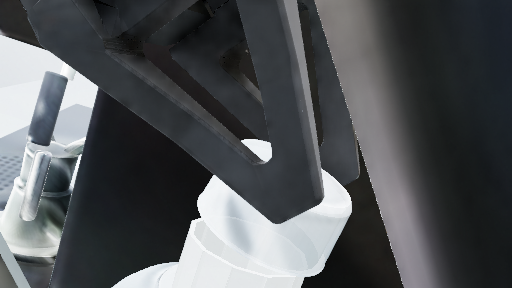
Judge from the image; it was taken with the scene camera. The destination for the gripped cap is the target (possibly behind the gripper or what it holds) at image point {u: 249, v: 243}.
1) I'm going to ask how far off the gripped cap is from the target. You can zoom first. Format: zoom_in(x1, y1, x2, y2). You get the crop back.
zoom_in(110, 38, 360, 288)
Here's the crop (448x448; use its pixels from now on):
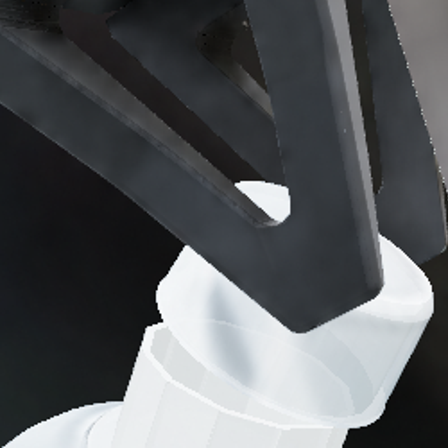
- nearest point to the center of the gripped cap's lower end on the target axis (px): (256, 348)
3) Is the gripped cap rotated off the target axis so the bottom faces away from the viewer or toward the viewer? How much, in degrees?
3 deg away
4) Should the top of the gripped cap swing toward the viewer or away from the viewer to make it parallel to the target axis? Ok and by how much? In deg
3 deg away
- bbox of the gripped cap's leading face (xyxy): [156, 270, 385, 428]
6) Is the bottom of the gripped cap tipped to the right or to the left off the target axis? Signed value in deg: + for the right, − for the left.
-9
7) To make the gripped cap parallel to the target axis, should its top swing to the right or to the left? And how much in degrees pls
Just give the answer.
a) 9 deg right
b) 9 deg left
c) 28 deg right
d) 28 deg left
b
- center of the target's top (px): (249, 368)
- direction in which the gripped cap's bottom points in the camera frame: [-0.45, 0.85, 0.27]
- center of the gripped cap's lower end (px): (273, 342)
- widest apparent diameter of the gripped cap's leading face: 257 px
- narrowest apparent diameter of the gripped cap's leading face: 105 px
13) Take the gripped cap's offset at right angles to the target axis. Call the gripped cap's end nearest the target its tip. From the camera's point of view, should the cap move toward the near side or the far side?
Toward the near side.
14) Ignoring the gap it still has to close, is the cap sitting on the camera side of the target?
No
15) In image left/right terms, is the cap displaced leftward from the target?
No
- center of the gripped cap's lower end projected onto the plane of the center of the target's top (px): (266, 362)
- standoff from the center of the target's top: 3.7 mm
